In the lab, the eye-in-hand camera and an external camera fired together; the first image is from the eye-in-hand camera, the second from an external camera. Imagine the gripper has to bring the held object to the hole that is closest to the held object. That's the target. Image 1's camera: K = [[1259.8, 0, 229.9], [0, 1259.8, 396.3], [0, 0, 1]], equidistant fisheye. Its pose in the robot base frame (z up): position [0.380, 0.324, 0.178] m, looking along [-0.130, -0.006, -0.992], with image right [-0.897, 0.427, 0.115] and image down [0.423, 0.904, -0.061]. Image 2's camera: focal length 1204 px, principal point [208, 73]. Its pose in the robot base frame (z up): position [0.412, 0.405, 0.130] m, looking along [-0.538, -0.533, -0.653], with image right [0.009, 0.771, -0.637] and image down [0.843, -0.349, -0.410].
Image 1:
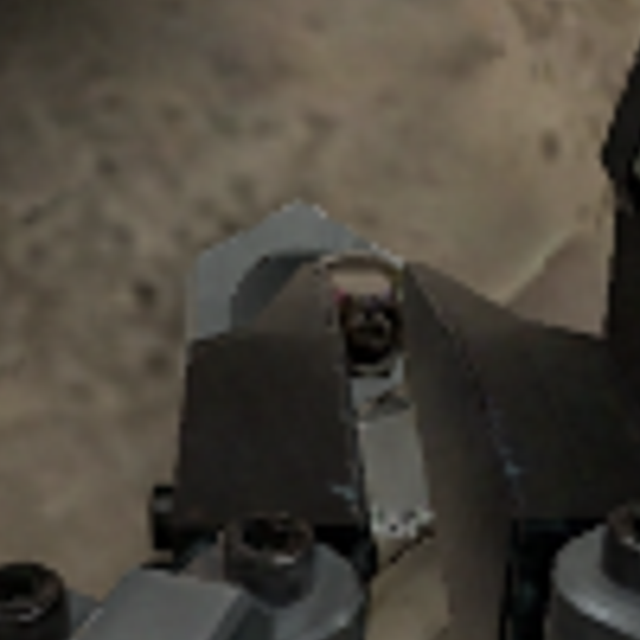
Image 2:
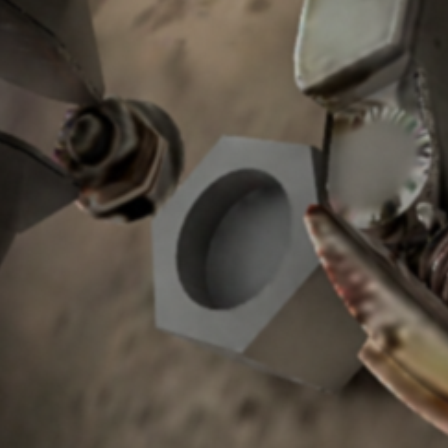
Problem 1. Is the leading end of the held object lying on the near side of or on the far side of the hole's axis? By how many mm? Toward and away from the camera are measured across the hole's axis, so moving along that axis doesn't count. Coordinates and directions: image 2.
Near side, 2 mm

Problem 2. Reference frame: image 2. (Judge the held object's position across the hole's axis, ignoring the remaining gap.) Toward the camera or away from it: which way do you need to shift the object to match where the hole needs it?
Away

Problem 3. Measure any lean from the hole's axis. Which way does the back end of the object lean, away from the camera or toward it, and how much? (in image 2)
Toward the camera, 24 degrees.
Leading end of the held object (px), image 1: [352, 313]
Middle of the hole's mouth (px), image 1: [301, 319]
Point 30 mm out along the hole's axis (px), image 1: [350, 284]
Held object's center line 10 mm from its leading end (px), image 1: [367, 341]
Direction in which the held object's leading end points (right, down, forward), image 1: [-0.06, -0.35, 0.94]
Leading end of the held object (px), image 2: [125, 161]
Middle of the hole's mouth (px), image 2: [231, 237]
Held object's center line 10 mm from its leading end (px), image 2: [90, 138]
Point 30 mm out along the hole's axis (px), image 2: [62, 150]
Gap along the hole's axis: 23 mm
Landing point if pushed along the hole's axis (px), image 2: [248, 226]
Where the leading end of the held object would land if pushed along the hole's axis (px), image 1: [315, 335]

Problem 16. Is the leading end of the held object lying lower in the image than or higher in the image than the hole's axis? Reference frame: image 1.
Lower

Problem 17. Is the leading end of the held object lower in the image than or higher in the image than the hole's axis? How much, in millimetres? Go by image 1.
Lower, 2 mm
